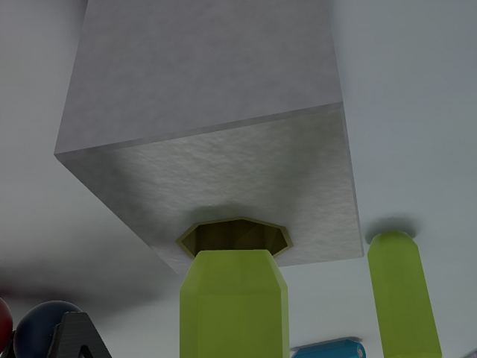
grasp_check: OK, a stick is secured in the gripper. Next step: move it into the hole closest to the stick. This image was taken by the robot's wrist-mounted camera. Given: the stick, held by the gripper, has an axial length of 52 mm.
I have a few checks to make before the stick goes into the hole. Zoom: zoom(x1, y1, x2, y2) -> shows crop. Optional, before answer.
zoom(60, 88, 330, 358)
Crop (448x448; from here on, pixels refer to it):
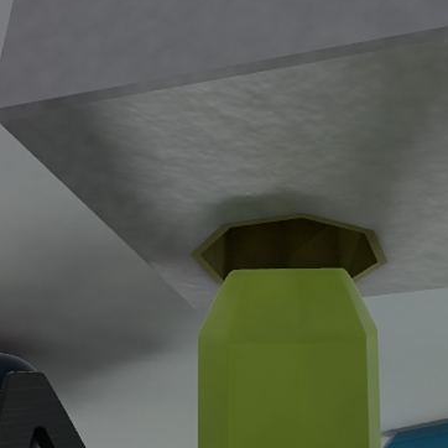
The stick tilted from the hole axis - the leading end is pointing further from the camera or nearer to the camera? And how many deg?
nearer, 24°
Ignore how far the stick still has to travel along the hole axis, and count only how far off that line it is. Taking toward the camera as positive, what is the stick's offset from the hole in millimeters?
7 mm
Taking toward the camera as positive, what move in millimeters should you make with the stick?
-7 mm
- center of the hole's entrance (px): (290,258)
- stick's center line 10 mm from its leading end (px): (289,360)
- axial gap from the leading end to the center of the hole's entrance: 4 mm
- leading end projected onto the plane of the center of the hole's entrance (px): (287,234)
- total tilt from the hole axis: 24°
